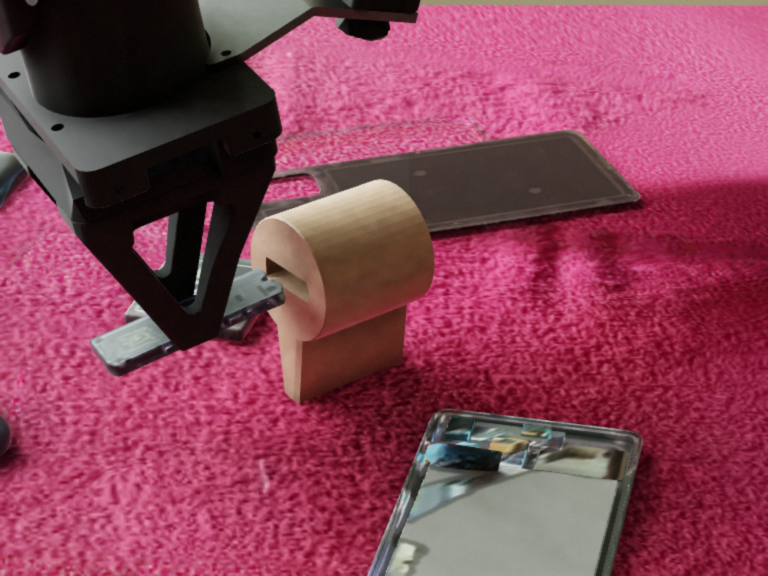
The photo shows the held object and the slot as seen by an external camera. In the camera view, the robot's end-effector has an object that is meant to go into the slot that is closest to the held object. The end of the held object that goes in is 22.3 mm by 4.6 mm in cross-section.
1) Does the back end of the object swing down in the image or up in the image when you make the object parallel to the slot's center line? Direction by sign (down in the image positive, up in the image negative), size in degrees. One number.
-4

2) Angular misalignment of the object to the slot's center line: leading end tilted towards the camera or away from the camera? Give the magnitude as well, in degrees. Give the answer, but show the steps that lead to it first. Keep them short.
If it were straight, the object would be seen about 60° from end-on
It's seen about 76° from end-on
Its back end leans 76 - 60 = 16° away from the camera, so its leading end points towards the camera
Answer: Towards, 16 degrees

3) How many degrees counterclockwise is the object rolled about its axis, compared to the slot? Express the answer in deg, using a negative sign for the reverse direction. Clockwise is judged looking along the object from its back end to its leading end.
3

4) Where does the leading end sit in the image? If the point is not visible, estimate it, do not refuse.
(276, 282)

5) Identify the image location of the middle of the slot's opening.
(287, 280)

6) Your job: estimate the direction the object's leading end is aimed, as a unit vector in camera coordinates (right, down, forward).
[0.87, -0.39, 0.29]

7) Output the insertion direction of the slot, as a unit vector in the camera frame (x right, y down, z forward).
[0.79, -0.30, 0.53]

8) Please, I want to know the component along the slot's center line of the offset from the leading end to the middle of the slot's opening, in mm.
4.2 mm

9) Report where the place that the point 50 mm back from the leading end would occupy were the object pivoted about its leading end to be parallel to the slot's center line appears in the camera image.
(153, 327)

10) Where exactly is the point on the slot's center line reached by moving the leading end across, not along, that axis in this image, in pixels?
(277, 283)

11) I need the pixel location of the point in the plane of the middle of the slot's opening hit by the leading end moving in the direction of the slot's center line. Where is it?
(286, 279)
